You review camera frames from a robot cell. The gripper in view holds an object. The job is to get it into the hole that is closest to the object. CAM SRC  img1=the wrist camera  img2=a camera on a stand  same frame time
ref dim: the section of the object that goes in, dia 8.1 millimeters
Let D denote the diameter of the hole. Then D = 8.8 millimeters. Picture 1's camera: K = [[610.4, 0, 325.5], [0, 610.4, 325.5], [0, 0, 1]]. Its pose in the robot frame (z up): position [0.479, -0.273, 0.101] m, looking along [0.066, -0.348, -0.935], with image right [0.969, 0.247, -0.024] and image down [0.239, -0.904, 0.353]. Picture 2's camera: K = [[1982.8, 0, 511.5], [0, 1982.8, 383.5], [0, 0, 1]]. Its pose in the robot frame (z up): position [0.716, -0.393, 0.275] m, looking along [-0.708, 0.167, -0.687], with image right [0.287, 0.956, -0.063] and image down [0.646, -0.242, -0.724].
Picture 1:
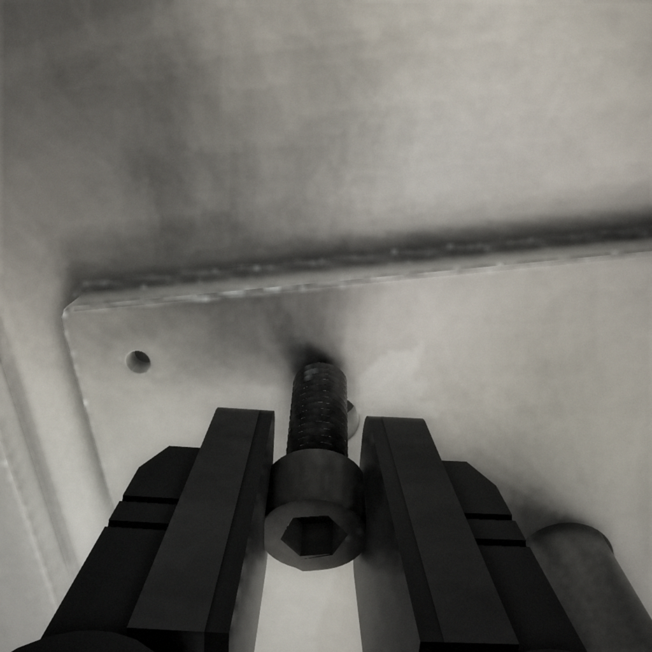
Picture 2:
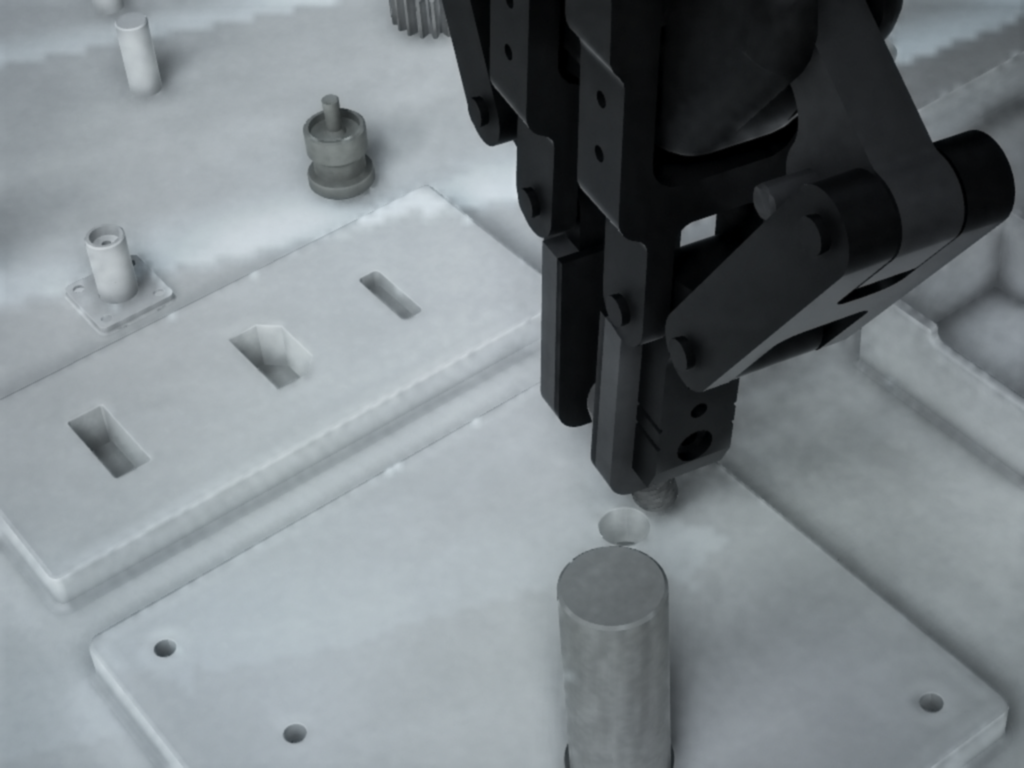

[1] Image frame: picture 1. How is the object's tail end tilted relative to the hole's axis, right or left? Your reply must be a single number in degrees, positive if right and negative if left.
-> 1

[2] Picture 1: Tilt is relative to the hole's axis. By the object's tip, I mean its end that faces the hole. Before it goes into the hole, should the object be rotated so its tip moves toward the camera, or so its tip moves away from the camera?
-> It should be rotated so its tip moves away from the camera.

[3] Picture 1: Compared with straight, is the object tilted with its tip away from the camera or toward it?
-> It's tilted with its tip toward the camera.

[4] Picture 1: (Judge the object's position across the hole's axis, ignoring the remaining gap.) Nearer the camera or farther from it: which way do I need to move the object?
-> Farther from it.

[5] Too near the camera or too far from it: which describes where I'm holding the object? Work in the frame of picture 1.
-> Too near the camera.

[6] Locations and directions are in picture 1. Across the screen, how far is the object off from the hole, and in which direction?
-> 2 mm to the left

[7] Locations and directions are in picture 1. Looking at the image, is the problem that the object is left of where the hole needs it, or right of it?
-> It's left of it.
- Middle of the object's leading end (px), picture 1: (320, 383)
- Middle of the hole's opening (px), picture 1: (330, 420)
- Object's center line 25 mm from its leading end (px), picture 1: (314, 514)
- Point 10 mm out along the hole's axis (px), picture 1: (329, 454)
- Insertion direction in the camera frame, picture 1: [0.02, -0.35, 0.94]
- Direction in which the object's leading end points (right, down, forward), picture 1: [0.02, -0.55, 0.84]
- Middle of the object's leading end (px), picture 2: (655, 493)
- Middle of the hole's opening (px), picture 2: (624, 526)
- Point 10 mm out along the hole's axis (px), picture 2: (622, 487)
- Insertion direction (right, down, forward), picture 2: [0.06, 0.72, 0.69]
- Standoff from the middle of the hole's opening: 2 mm
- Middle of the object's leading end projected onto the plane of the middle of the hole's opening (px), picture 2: (655, 502)
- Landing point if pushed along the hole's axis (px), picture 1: (320, 376)

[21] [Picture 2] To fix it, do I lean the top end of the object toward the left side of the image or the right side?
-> Right side

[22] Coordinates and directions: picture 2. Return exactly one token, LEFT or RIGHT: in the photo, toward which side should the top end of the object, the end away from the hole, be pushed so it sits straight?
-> RIGHT
